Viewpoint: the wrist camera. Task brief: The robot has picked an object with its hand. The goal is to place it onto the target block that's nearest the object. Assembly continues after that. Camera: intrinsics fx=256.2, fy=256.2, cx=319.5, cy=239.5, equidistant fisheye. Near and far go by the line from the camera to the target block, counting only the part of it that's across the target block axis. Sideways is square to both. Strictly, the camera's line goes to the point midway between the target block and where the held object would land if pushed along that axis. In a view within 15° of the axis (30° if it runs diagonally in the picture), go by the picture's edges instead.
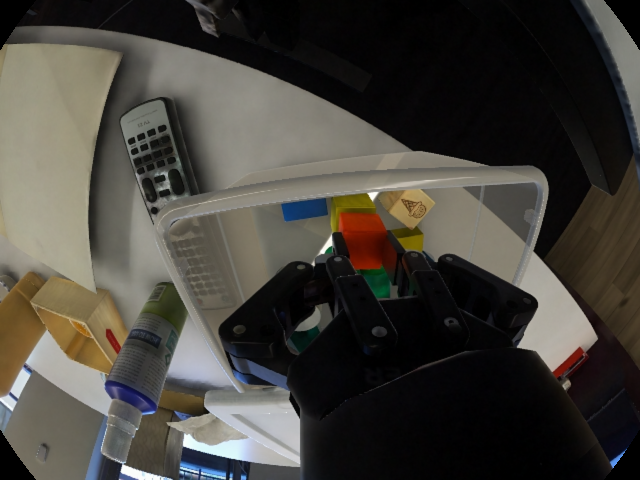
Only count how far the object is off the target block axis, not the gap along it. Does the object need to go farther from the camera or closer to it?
Closer to the camera, by 2.2 mm.

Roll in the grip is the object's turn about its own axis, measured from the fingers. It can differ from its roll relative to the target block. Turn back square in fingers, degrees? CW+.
-3°

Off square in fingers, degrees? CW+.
+3°

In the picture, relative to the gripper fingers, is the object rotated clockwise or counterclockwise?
It's rotated clockwise.
